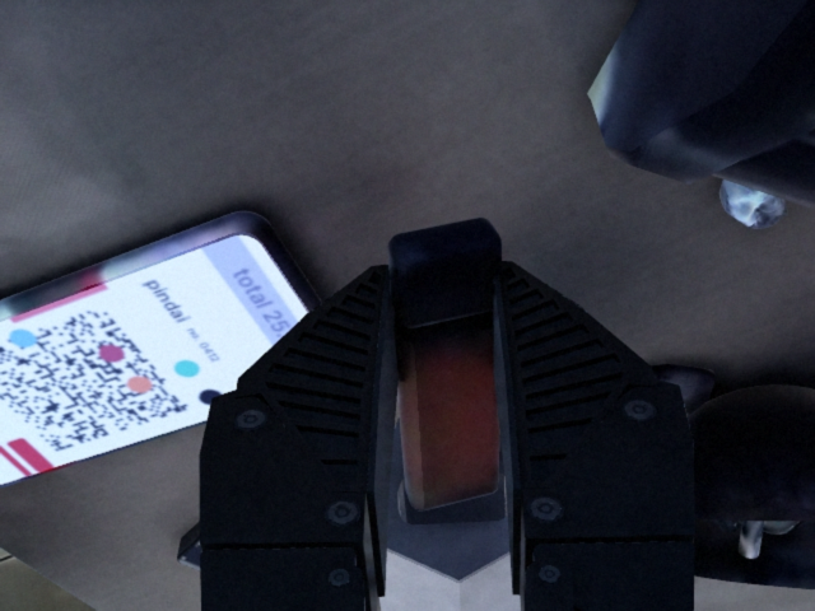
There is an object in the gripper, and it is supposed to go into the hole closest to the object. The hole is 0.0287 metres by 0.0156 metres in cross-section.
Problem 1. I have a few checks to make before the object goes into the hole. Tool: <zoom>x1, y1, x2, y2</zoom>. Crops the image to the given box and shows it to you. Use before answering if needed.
<zoom>280, 220, 650, 590</zoom>
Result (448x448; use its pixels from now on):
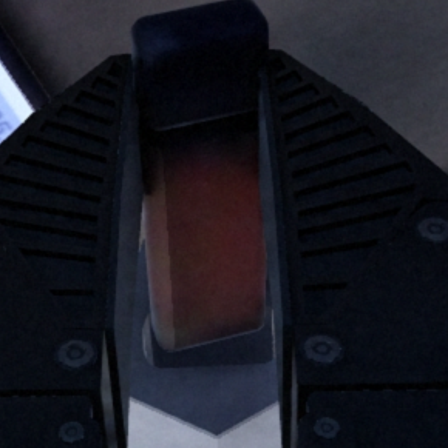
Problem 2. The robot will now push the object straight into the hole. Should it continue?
Not yet. Twist the object 14 deg clockwise, as seen from its back end. Then slide it straight in.
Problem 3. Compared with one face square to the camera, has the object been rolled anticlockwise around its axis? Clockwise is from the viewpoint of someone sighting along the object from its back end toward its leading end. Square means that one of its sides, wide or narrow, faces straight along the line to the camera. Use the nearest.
Yes
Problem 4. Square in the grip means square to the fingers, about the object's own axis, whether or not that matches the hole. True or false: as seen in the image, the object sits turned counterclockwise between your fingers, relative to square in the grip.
True
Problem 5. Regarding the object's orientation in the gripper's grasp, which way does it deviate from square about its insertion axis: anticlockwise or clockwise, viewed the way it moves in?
Anticlockwise
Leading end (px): (208, 328)
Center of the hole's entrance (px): (211, 335)
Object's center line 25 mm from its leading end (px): (206, 248)
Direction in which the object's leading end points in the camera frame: [0.05, 0.75, 0.66]
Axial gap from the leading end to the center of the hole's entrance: 1.9 mm
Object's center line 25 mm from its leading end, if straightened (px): (204, 250)
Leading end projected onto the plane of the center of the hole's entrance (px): (209, 334)
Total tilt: 1 deg
